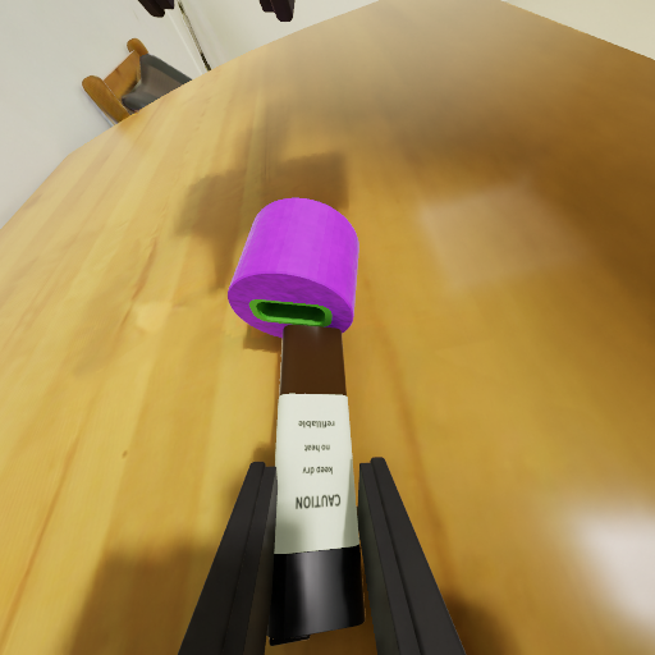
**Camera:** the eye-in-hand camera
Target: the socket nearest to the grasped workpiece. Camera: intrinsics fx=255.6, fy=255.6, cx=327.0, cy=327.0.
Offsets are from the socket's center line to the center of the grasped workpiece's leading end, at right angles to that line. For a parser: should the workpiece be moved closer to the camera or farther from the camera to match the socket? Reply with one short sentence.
It should be moved closer to the camera.
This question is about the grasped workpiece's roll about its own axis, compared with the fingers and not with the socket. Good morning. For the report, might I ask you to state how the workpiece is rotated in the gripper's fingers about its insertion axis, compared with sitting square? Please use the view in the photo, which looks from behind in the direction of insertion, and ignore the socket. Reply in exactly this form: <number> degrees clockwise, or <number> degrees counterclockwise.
11 degrees clockwise
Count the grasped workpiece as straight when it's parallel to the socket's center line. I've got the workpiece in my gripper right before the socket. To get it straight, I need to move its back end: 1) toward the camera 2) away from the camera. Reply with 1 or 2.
2
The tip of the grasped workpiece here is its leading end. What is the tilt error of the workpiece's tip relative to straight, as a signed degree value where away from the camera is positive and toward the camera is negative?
+4°
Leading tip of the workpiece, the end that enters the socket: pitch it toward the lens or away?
Toward the lens
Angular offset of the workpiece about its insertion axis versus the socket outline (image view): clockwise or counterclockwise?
clockwise
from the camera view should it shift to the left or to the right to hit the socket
to the left
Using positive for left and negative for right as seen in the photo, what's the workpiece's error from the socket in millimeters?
-9.7 mm
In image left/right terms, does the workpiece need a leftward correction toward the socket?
Yes
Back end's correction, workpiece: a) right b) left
b
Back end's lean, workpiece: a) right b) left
a
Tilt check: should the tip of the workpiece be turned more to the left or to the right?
right
